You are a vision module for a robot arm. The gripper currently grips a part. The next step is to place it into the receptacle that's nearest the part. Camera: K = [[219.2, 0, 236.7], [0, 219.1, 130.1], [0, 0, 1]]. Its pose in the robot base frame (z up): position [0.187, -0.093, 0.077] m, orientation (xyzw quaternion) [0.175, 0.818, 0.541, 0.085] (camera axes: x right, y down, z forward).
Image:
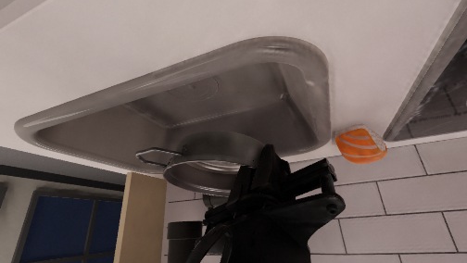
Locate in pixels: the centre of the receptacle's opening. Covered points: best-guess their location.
[191, 144]
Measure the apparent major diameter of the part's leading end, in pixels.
90
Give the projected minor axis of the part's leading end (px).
37
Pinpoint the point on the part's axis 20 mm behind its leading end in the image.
[222, 171]
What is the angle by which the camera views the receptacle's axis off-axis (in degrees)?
70
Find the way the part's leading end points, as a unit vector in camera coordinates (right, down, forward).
[0.07, -0.86, 0.50]
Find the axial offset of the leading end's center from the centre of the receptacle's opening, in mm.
6.6
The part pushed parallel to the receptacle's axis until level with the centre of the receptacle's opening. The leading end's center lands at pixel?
[224, 145]
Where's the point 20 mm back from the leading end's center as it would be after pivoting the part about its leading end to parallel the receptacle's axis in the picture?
[225, 172]
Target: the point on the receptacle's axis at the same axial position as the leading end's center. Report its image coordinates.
[191, 151]
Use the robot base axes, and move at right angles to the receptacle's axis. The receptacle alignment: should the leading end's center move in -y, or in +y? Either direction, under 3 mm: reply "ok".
-y
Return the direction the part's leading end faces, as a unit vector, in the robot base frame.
[-0.07, 0.15, -0.99]
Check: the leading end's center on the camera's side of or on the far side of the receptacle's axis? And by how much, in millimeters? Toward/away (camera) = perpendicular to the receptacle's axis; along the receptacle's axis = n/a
Unclear from this view: probably between 6.0 mm to the camera's side and 5.0 mm to the far side. I'd look again from closer, or from another side.
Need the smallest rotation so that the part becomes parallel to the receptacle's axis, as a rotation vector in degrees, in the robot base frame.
[-9, -4, 0]
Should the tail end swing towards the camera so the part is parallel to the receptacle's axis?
no
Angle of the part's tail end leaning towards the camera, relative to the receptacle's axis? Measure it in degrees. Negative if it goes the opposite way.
6
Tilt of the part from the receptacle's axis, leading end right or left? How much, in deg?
8° right
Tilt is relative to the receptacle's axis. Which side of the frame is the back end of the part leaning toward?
Left
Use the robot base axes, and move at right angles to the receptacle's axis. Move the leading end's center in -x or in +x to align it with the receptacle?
+x
